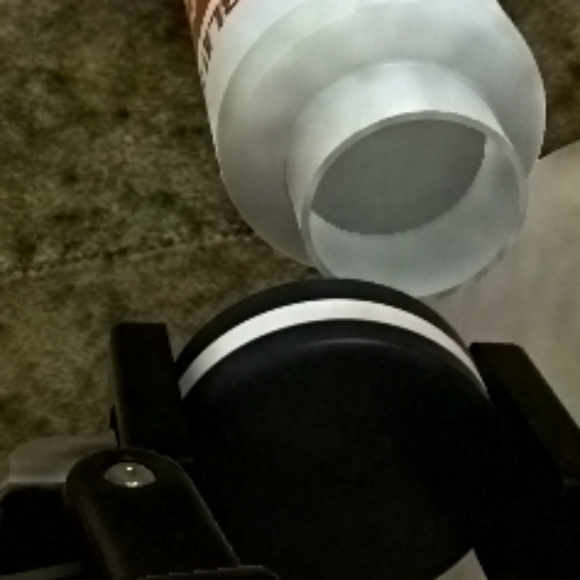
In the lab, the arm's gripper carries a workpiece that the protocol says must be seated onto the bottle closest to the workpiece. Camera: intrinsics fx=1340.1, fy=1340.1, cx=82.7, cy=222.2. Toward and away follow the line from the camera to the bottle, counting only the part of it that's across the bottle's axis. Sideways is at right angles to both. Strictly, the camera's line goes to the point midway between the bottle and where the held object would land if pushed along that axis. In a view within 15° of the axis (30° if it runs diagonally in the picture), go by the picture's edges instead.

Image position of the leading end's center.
(318, 413)

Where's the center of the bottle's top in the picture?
(414, 211)

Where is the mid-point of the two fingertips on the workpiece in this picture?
(309, 401)

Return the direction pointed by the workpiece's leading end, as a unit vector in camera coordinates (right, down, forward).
[0.01, -0.46, 0.89]

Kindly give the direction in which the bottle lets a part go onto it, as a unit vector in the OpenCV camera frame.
[-0.01, -0.52, 0.85]

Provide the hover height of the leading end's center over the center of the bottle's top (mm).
30.0

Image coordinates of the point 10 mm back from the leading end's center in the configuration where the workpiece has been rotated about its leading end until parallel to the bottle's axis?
(332, 468)

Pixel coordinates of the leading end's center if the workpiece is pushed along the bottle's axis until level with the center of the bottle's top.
(284, 279)

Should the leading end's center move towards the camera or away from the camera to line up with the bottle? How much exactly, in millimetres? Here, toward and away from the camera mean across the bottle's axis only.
4.1 mm towards

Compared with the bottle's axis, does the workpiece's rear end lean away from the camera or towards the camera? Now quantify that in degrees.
4 deg towards

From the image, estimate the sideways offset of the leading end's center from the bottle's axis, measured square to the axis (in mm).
20.7
